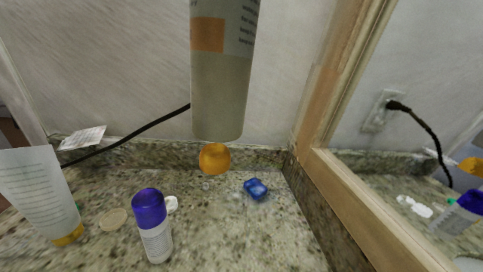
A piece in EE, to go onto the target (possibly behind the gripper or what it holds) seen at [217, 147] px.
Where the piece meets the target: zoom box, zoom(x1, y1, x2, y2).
zoom(160, 40, 280, 160)
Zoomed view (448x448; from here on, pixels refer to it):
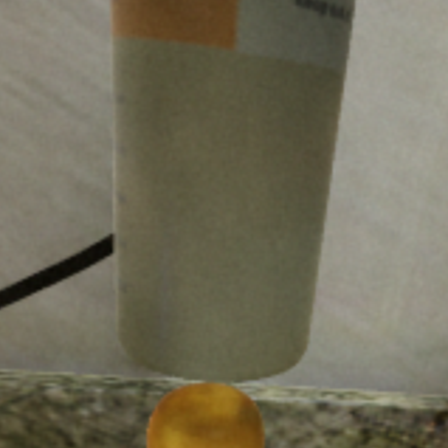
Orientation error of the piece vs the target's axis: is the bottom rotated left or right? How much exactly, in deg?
0°
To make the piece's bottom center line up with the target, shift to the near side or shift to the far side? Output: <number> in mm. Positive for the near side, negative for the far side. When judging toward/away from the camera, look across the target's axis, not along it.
-0.1
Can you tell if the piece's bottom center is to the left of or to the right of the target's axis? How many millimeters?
left, 0.6 mm
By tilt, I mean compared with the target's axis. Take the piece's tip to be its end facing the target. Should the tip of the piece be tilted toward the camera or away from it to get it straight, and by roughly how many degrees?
Away from the camera, 3°
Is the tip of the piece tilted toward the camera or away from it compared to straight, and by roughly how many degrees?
Toward the camera, 3°
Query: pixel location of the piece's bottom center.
(214, 343)
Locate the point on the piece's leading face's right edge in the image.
(303, 349)
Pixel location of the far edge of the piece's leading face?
(216, 311)
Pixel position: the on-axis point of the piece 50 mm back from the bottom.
(225, 156)
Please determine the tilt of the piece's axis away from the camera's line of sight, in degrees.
66°
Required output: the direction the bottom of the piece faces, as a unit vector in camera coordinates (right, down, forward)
[-0.12, 0.90, 0.42]
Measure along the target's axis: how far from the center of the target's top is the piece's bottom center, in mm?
18.7 mm
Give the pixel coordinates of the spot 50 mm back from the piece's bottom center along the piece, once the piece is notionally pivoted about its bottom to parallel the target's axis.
(227, 158)
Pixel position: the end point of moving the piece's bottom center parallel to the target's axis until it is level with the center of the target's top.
(210, 399)
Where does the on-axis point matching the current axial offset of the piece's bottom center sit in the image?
(216, 343)
